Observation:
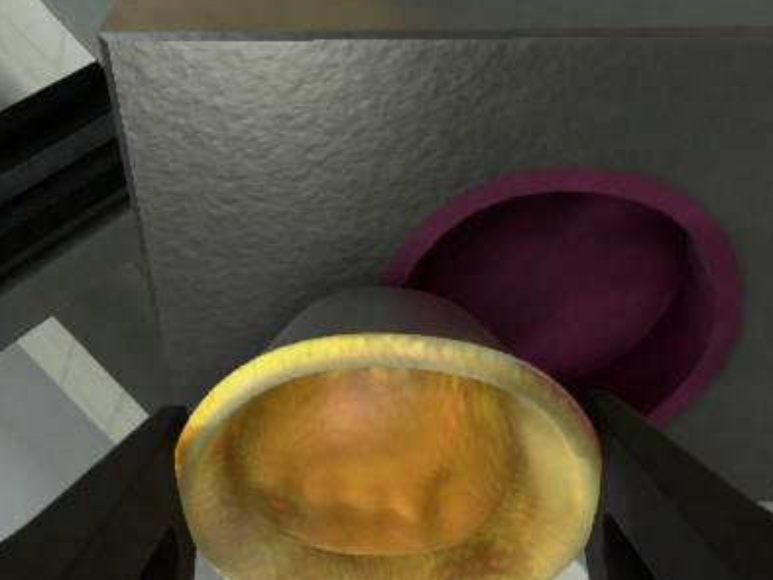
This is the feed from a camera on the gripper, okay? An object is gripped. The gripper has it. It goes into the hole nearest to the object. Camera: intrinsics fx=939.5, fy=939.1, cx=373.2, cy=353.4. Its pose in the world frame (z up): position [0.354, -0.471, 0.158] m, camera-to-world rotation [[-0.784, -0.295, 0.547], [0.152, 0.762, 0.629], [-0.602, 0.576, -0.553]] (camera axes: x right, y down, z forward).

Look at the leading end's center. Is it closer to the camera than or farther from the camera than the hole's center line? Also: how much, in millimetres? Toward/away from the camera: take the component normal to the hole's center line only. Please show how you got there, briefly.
Leading end at (381, 374), hole at (549, 334)
Gap along the axis ≈ 3.8 mm
Pushed straight in, it lands at (381, 356)
Its miss has a component of 0.4 px farther from the camera
Scale that way ≈ 5.57 px/mm
Offset = 0.4 / 5.57 = 0.1 mm
So: Farther, 0.1 mm

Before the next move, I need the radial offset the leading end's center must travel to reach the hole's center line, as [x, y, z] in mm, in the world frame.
[-18.5, -0.3, -14.4]

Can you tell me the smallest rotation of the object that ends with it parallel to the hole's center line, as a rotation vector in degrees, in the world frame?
[1, 1, 1]

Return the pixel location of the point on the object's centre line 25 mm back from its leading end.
(387, 517)

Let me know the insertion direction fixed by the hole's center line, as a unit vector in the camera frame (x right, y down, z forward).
[-0.01, -0.64, 0.77]

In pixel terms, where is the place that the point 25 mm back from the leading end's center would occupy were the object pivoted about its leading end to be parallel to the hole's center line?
(384, 515)
